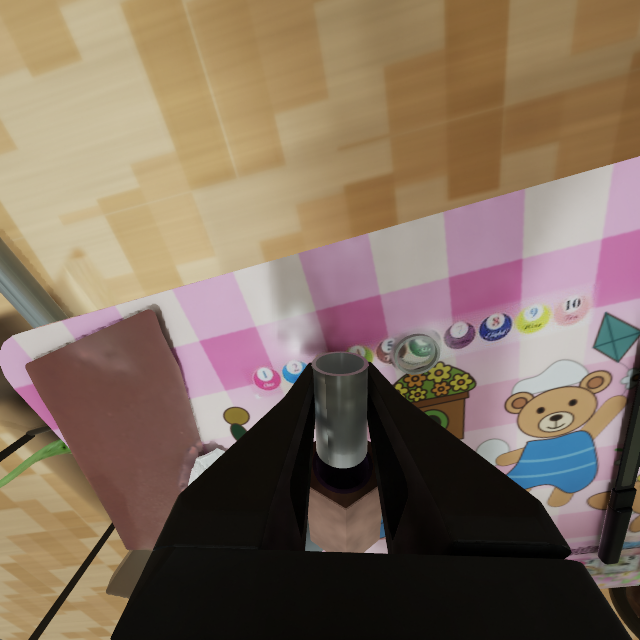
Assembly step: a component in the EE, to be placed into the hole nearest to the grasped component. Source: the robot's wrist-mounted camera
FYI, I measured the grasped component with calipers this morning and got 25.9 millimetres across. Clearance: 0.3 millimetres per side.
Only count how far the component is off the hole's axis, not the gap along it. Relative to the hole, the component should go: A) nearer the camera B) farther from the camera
A

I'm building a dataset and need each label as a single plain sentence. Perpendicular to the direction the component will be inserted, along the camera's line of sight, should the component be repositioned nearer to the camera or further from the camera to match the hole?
It should be repositioned nearer to the camera.
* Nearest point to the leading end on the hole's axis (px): (341, 452)
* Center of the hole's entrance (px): (342, 462)
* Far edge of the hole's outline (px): (341, 439)
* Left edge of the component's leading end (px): (316, 445)
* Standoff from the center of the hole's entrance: 6.9 mm
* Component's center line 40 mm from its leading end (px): (340, 376)

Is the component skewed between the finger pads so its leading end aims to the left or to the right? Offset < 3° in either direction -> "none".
none

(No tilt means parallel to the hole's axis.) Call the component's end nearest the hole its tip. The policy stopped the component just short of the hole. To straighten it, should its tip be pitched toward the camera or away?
Its tip should be pitched away from the camera.
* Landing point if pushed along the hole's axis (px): (341, 455)
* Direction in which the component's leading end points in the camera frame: [0.04, 0.97, 0.26]
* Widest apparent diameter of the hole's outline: 53 px
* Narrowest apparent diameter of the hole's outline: 49 px
